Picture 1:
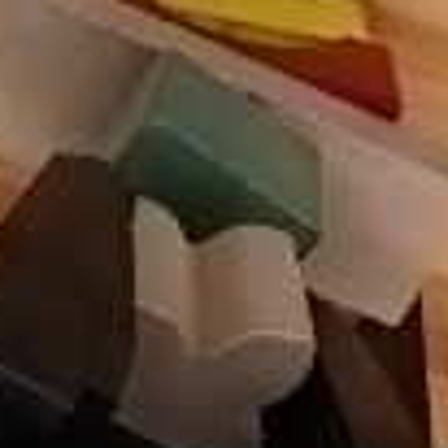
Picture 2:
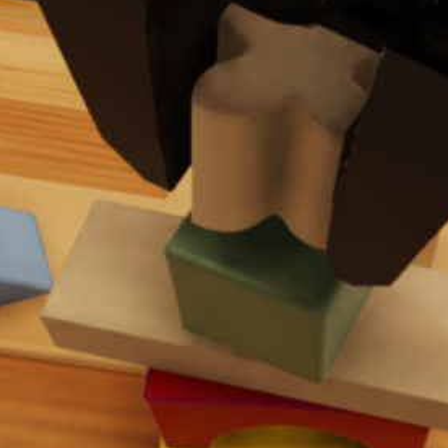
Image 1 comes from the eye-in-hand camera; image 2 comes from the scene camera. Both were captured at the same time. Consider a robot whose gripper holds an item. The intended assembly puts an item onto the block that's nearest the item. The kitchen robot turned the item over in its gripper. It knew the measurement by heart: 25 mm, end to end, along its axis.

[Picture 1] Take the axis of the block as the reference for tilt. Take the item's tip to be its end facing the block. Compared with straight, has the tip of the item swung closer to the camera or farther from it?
farther
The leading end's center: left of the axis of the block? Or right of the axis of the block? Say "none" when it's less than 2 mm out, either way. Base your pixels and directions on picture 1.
none
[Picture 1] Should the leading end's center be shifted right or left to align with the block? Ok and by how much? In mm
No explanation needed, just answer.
left, 0.4 mm
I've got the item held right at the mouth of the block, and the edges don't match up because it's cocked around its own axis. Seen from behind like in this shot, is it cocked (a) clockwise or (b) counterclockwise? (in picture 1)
b
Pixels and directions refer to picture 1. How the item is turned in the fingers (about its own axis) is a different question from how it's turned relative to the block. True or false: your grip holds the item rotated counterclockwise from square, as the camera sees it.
True
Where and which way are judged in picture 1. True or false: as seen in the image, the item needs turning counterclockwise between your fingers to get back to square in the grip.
False
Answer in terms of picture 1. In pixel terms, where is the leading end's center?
[176, 288]
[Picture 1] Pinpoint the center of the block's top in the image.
[179, 254]
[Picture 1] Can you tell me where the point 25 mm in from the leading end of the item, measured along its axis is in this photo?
[180, 408]
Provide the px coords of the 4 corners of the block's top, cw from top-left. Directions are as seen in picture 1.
[151, 120], [328, 238], [204, 372], [38, 268]
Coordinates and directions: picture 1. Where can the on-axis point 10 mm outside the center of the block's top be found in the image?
[171, 294]
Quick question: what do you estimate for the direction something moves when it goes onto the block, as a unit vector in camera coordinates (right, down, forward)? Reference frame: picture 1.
[0.11, -0.35, 0.93]
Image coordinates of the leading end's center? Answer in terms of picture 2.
[281, 182]
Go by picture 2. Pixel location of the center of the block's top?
[281, 215]
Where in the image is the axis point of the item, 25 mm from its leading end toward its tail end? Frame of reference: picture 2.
[298, 61]
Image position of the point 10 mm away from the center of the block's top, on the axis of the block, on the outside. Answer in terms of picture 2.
[278, 177]
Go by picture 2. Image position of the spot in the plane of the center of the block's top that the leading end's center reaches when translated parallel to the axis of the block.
[283, 214]
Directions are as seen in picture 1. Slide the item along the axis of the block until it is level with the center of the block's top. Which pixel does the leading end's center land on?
[182, 254]
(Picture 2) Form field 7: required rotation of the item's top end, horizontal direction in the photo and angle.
Left, 7°
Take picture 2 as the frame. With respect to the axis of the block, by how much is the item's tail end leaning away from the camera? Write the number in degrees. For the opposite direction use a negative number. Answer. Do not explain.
1
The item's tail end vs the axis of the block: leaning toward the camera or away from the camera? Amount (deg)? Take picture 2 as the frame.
away, 1°
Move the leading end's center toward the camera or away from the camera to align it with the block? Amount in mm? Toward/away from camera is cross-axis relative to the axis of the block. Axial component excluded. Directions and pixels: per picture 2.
toward, 0.1 mm
